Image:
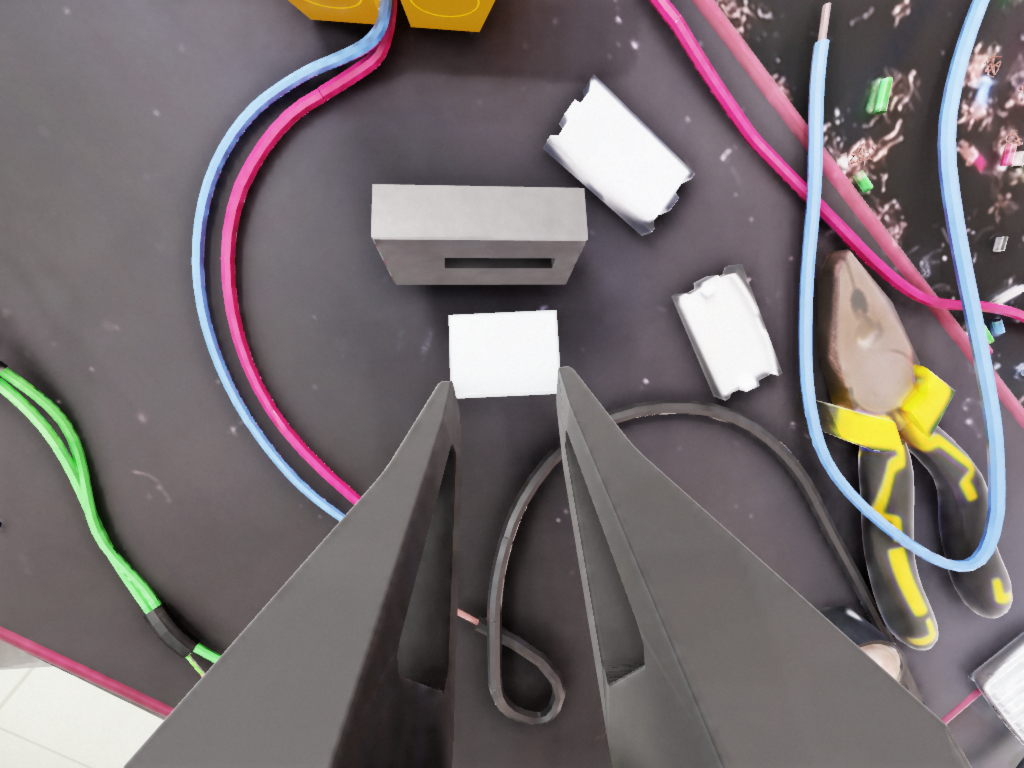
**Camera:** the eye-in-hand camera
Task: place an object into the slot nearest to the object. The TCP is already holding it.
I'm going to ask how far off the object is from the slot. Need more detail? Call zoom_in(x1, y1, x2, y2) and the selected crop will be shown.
zoom_in(340, 160, 630, 450)
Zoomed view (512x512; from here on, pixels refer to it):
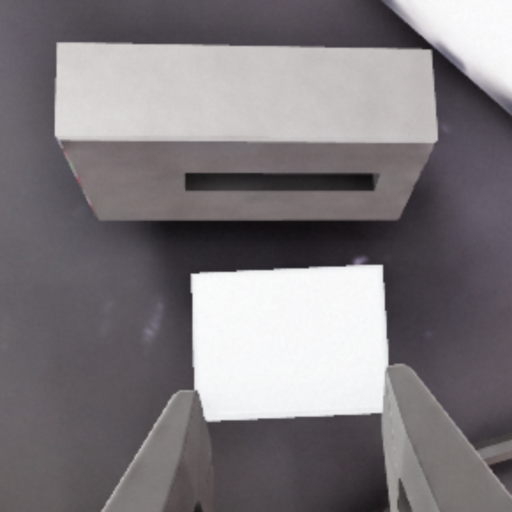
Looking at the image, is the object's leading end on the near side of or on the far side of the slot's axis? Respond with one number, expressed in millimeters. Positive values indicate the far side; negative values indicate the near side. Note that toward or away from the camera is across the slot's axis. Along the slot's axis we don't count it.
-6.8
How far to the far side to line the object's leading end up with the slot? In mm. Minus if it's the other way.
6.8
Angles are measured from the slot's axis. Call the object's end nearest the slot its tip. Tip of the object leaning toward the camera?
Yes
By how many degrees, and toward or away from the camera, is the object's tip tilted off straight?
2 degrees, toward the camera.
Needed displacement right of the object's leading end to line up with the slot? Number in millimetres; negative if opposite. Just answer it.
-0.4
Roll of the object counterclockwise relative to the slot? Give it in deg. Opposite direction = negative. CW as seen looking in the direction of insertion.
5
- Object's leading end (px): [287, 271]
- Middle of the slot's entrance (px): [281, 182]
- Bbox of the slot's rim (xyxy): [181, 172, 380, 191]
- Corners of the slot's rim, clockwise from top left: [181, 172], [380, 173], [374, 191], [185, 190]
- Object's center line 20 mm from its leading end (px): [293, 407]
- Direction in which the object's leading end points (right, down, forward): [-0.05, -0.99, 0.14]
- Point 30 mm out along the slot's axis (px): [287, 365]
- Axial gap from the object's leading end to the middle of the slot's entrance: 17.5 mm
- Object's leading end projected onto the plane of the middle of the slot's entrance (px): [283, 160]
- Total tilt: 2°
